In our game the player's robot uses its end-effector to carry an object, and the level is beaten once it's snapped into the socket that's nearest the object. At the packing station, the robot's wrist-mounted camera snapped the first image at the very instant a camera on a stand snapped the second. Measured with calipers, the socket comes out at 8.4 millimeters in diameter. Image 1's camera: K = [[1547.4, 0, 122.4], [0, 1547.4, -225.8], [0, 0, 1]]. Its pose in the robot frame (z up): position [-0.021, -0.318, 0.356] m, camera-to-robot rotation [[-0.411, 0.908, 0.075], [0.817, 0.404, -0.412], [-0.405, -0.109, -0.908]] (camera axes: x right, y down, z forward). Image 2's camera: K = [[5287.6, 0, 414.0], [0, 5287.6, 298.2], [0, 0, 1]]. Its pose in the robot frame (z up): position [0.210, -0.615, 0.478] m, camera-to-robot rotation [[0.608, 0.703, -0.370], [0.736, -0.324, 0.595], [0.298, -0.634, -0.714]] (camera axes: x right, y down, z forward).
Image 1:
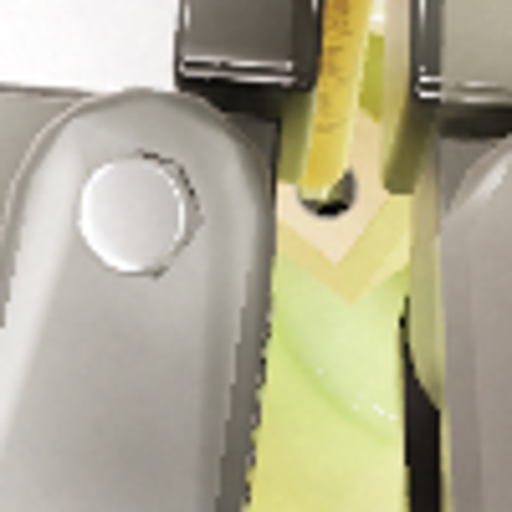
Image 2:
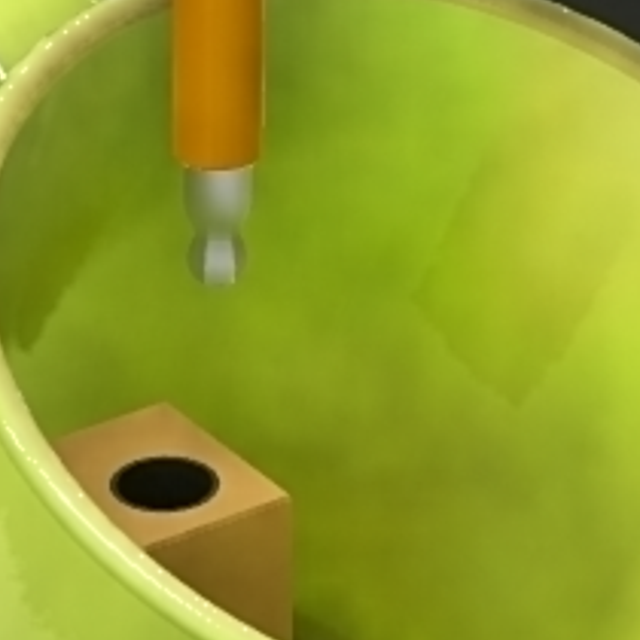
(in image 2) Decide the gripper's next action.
Swing the object's back end 6° closer to the camera, pivoting on its leading end. Shift the object 4.8 mm left and 1.8 mm farther from the camera. Then push it straight in.
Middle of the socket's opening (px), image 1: [326, 187]
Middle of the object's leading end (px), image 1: [314, 184]
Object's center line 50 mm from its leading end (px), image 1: [326, 49]
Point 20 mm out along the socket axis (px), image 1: [315, 148]
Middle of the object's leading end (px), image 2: [216, 279]
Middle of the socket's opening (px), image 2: [164, 484]
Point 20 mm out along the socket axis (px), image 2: [160, 282]
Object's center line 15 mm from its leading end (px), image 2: [218, 114]
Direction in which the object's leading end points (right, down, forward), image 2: [-0.02, 0.92, 0.39]
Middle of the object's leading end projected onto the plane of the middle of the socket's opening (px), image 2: [220, 493]
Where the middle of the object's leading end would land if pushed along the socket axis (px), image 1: [325, 223]

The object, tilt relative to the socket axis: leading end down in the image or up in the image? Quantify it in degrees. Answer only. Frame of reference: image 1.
Down, 1°
